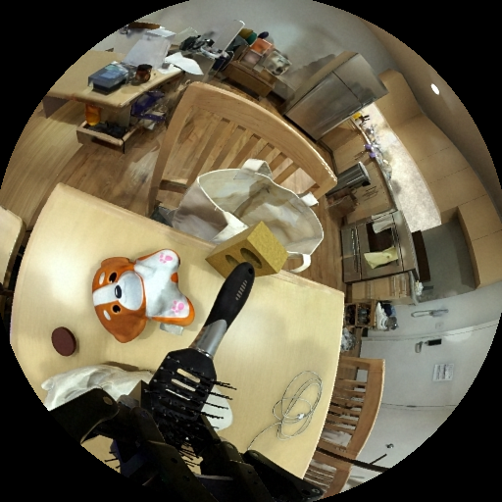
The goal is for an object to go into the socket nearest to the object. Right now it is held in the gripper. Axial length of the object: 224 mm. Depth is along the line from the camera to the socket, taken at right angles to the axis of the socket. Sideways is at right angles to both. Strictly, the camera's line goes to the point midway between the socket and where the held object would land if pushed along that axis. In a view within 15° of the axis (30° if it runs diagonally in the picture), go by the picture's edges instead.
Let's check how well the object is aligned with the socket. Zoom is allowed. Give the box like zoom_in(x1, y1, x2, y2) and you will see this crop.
zoom_in(170, 210, 290, 330)
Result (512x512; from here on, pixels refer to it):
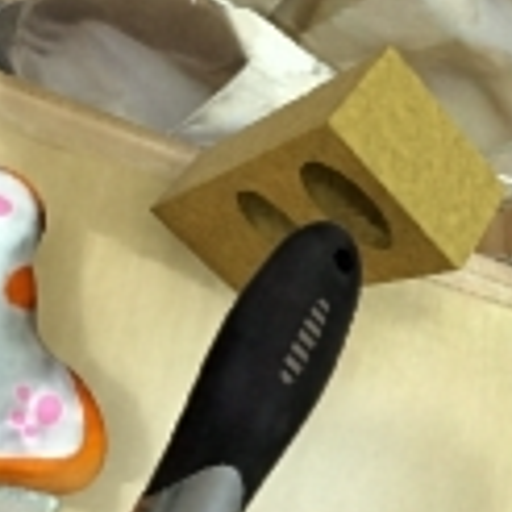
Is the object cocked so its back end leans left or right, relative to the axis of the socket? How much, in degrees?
right, 6 degrees
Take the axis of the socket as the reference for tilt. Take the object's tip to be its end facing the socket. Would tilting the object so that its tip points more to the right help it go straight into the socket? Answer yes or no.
yes
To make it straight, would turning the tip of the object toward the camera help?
Yes
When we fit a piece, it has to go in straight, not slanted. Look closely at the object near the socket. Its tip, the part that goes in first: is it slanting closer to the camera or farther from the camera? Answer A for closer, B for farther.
B
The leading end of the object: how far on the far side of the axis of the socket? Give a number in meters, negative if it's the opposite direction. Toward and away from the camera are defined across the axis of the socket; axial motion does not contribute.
-0.003
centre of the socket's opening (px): [346, 207]
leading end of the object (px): [343, 231]
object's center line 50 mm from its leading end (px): [265, 377]
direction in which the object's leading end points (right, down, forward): [0.34, -0.60, 0.72]
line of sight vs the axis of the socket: 59 degrees
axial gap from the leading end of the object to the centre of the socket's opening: 0.008 m
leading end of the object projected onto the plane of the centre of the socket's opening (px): [358, 209]
